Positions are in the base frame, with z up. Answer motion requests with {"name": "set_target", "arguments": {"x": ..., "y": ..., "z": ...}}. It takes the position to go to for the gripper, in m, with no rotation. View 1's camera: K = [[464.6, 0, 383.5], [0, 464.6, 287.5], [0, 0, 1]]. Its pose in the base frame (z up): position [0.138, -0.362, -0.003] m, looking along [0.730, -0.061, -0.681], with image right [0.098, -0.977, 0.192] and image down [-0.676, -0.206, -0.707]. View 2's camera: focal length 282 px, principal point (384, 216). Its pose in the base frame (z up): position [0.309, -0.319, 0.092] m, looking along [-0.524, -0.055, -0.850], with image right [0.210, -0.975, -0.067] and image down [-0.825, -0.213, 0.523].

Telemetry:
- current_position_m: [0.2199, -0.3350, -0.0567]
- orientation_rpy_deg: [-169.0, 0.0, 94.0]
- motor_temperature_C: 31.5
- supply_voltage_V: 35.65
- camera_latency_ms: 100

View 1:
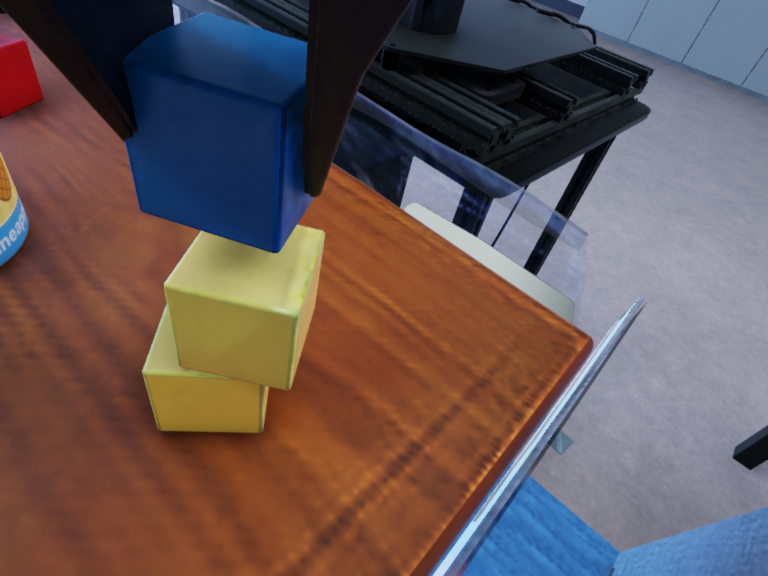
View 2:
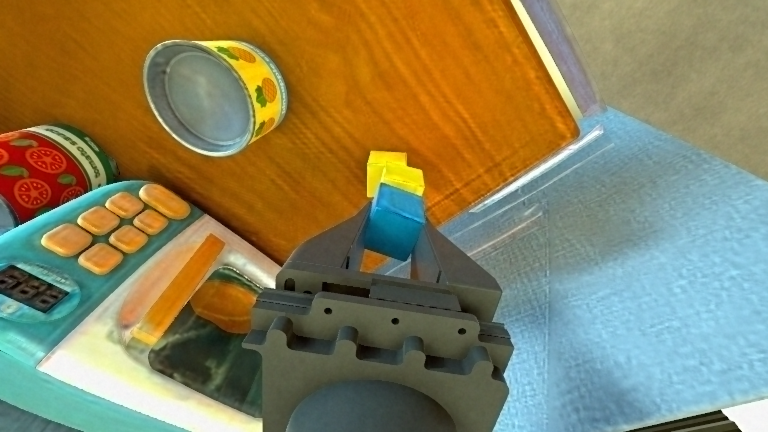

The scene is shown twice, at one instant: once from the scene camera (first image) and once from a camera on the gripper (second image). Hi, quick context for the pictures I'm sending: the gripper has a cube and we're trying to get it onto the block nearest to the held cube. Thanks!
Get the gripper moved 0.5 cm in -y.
{"name": "set_target", "arguments": {"x": 0.2199, "y": -0.3400, "z": -0.0567}}
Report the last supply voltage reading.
35.65 V
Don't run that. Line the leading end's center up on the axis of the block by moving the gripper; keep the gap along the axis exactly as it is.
{"name": "set_target", "arguments": {"x": 0.2174, "y": -0.3379, "z": -0.0567}}
